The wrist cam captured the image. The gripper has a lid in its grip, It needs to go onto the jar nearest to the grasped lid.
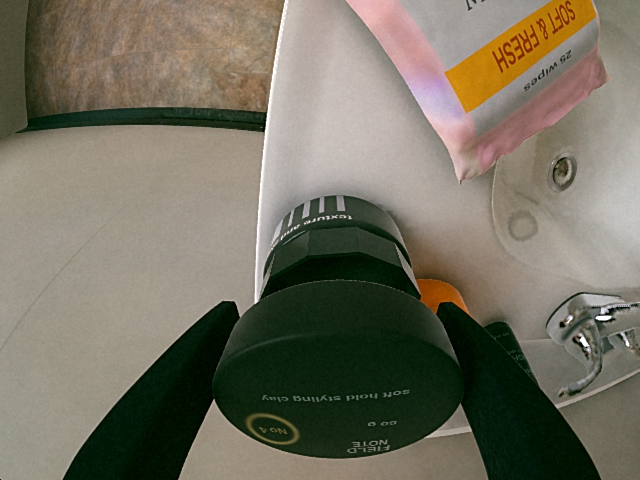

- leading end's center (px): [338, 368]
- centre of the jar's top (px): [339, 317]
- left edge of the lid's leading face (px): [233, 364]
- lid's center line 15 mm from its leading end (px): [338, 406]
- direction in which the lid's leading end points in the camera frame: [0.05, -0.43, 0.90]
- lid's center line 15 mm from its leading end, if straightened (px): [339, 409]
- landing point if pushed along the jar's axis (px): [337, 312]
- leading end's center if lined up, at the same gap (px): [341, 373]

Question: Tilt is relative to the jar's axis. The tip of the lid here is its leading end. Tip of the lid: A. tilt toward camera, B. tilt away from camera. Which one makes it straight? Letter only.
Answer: A

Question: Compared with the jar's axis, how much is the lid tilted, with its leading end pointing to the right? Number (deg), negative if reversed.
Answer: 1

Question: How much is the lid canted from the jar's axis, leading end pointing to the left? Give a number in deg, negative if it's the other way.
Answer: -1

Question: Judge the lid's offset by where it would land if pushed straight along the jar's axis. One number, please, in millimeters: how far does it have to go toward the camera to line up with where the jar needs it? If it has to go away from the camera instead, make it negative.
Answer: -3.2 mm

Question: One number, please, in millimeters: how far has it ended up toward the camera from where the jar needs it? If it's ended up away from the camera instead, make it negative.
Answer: +3.2 mm
